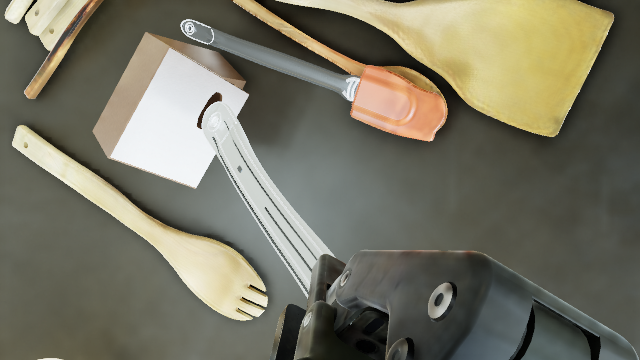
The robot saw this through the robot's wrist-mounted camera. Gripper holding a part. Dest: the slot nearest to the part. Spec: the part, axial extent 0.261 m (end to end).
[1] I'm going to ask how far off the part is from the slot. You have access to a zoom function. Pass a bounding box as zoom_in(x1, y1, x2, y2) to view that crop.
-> zoom_in(160, 60, 320, 220)
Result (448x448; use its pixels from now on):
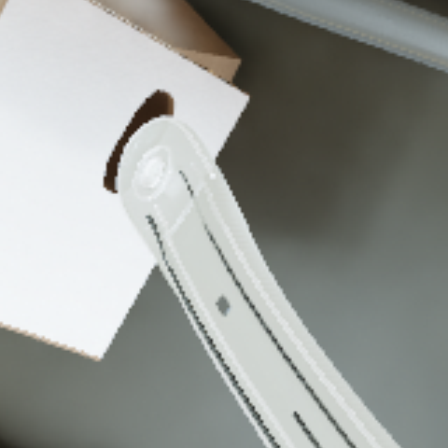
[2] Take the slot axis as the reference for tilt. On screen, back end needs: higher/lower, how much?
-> Higher, 10°
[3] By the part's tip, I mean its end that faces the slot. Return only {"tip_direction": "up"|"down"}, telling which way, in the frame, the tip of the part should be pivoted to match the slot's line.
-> {"tip_direction": "down"}
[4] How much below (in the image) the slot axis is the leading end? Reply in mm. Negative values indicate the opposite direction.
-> -2.9
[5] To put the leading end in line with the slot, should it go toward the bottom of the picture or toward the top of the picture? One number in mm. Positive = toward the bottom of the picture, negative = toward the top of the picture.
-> 2.9
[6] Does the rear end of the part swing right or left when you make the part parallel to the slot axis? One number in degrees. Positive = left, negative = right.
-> -5
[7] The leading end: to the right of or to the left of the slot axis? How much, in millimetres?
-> left, 2.2 mm
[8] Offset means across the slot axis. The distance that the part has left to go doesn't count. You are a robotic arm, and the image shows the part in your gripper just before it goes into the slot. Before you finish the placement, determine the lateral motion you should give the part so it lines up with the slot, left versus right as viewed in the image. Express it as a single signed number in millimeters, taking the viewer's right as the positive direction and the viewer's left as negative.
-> +2.2 mm
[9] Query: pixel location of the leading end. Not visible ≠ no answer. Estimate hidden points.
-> [138, 140]
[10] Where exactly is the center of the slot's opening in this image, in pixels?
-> [138, 142]
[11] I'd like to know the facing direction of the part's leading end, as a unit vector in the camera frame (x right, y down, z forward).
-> [-0.48, -0.59, 0.65]
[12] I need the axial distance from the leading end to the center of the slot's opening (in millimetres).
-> 6.3 mm
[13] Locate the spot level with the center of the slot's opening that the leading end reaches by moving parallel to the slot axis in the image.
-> [127, 131]
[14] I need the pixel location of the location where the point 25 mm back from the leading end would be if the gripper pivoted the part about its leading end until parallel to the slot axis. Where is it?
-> [186, 177]
